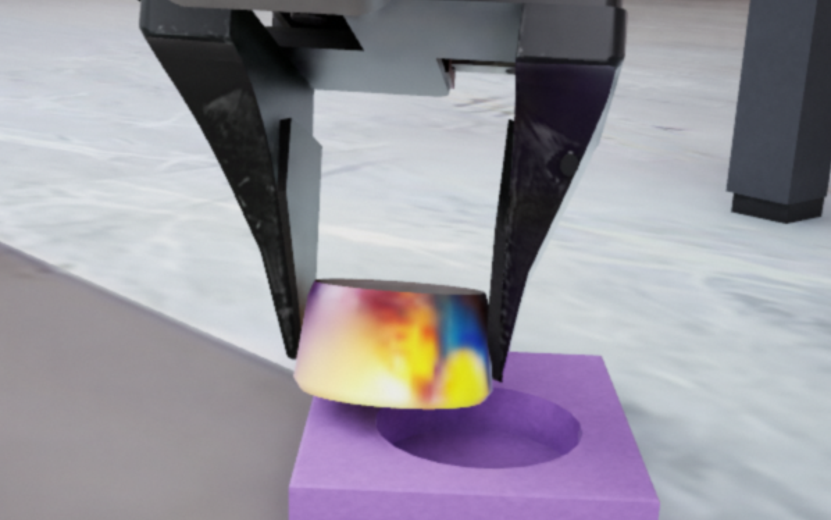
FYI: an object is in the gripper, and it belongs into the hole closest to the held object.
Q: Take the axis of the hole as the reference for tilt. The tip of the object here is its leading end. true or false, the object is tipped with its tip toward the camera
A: true
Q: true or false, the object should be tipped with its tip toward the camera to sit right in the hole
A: false
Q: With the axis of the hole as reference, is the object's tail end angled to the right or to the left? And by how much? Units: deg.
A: Right, 1.5 degrees
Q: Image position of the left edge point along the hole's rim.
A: (375, 418)
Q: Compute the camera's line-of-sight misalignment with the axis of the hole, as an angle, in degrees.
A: 66.8 degrees
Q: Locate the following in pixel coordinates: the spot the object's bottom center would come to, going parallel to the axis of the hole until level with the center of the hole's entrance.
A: (391, 416)
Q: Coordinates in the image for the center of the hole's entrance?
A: (478, 423)
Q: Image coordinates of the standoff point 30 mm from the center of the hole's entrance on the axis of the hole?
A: (484, 322)
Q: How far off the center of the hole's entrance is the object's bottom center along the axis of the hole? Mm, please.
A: 7.4 mm
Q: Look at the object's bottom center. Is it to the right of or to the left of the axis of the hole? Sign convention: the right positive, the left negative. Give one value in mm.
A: -24.6
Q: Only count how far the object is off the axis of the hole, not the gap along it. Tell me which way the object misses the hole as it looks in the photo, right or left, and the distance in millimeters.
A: Left, 24.6 millimeters
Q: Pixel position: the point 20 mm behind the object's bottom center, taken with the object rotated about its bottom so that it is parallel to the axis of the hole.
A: (394, 325)
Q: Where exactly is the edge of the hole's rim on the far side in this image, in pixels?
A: (476, 385)
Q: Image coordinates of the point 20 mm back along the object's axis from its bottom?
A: (397, 321)
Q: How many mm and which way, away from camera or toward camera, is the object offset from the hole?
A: 2.0 mm away from the camera.
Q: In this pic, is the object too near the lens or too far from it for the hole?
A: Too far
